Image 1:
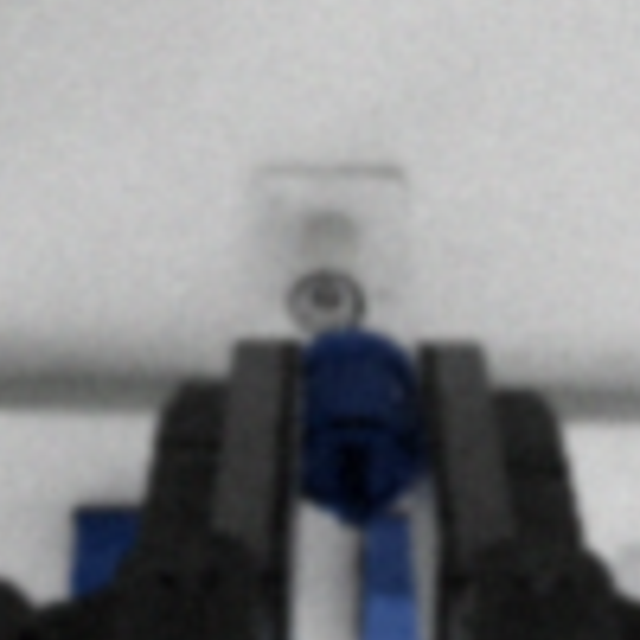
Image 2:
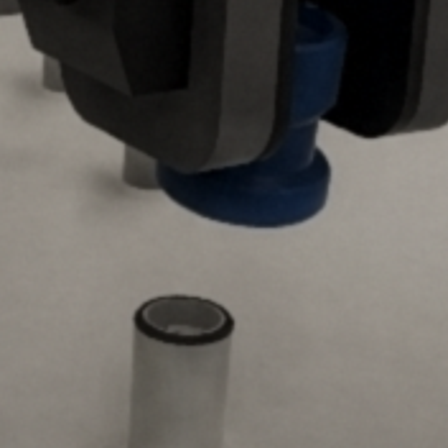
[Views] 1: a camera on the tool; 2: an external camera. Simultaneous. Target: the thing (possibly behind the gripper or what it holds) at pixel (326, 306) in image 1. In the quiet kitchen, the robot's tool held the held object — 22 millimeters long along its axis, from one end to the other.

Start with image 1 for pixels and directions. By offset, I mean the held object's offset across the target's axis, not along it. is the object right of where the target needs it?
yes

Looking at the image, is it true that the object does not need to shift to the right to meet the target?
Yes

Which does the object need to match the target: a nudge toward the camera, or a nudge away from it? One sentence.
It needs a nudge toward the camera.

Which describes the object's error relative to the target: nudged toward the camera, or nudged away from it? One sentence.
It's nudged away from the camera.

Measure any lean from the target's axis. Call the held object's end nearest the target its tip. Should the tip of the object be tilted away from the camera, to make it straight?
Yes

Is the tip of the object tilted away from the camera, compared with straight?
No
